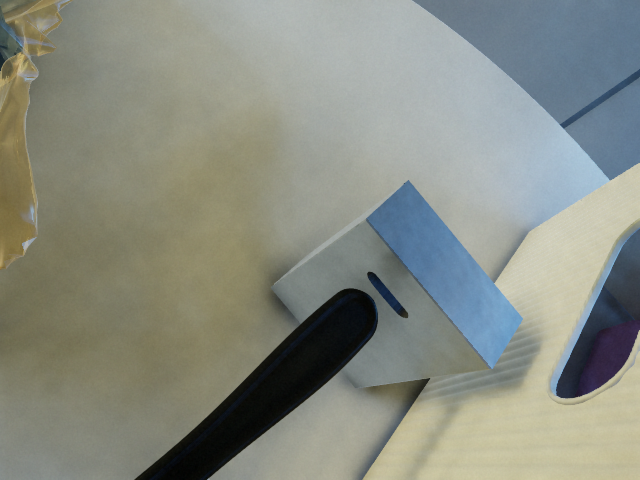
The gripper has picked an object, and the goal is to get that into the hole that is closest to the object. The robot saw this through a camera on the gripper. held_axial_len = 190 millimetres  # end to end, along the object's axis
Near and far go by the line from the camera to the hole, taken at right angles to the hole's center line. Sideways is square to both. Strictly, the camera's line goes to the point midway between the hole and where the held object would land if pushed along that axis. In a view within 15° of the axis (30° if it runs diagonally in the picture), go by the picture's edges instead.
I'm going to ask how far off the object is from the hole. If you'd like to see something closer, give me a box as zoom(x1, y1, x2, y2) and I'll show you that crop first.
zoom(210, 190, 500, 480)
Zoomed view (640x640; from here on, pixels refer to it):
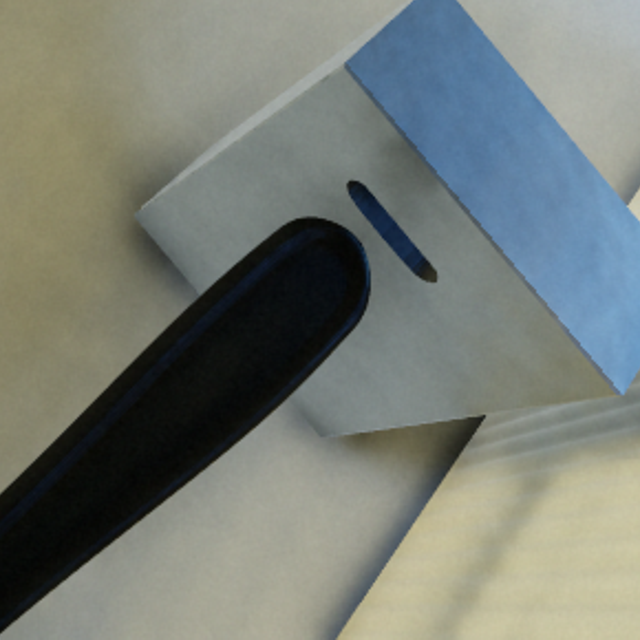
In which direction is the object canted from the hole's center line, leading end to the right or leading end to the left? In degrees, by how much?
4 degrees right
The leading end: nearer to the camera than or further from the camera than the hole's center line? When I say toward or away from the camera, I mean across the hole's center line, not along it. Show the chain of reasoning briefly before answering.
Leading end at (355, 241), hole at (390, 232)
Gap along the axis ≈ 7.1 mm
Pushed straight in, it lands at (379, 214)
Its miss has a component of 6.0 px nearer to the camera
Scale that way ≈ 3.46 px/mm
Offset = 6.0 / 3.46 = 1.7 mm
Answer: Nearer
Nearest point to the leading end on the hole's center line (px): (366, 259)
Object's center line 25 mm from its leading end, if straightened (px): (257, 346)
